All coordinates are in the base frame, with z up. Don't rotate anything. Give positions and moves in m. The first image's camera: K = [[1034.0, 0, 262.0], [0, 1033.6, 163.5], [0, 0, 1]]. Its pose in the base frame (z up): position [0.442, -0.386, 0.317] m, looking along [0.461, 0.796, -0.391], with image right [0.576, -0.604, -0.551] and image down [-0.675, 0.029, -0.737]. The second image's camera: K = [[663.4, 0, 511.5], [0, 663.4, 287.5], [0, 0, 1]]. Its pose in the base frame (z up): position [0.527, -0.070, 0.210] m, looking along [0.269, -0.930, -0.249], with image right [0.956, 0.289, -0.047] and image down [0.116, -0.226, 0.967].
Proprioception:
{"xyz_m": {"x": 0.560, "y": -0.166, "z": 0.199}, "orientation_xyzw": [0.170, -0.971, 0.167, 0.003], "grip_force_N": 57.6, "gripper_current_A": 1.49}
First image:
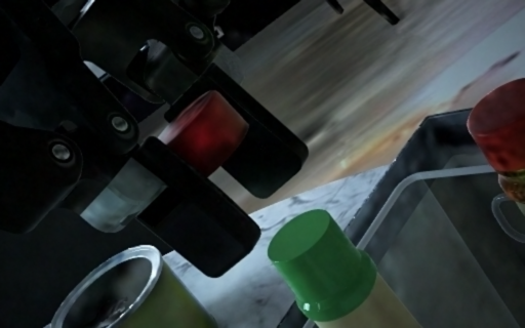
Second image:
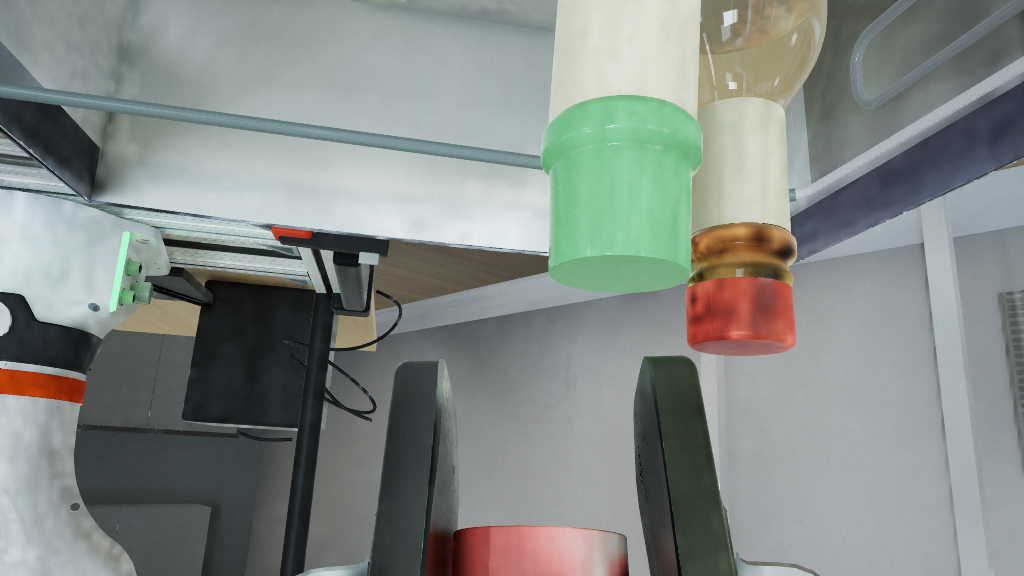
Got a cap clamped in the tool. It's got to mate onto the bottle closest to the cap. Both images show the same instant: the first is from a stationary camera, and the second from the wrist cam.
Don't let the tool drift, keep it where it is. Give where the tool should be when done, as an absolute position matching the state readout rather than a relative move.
{"x": 0.560, "y": -0.166, "z": 0.199}

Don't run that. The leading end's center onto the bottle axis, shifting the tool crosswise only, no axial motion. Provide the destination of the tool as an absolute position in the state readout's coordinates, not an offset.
{"x": 0.569, "y": -0.160, "z": 0.199}
